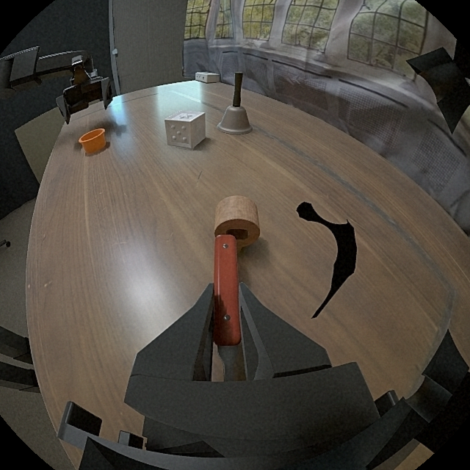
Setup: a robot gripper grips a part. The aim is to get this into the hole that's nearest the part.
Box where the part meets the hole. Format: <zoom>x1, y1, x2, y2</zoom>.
<zoom>160, 200, 280, 320</zoom>
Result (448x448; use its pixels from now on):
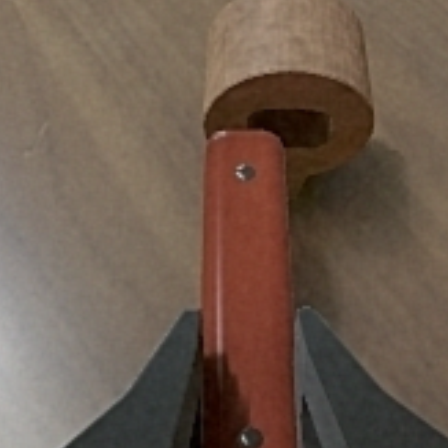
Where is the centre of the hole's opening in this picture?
(288, 128)
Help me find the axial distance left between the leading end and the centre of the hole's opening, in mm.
6.4
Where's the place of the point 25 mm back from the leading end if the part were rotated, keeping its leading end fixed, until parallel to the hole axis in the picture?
(243, 236)
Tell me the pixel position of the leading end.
(244, 139)
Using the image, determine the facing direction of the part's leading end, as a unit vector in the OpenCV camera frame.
[-0.04, -0.75, 0.67]
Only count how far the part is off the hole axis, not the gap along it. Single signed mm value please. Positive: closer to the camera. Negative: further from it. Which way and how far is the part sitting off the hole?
4.5
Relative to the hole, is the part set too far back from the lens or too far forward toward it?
Too far forward toward the lens, 4.5 mm.
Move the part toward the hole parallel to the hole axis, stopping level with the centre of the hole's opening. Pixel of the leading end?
(244, 116)
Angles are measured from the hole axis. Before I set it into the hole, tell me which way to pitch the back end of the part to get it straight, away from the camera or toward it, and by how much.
Away from the camera by 3°
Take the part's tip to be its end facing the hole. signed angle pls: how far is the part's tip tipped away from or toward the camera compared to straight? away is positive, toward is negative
+3°
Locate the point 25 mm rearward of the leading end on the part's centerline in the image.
(245, 232)
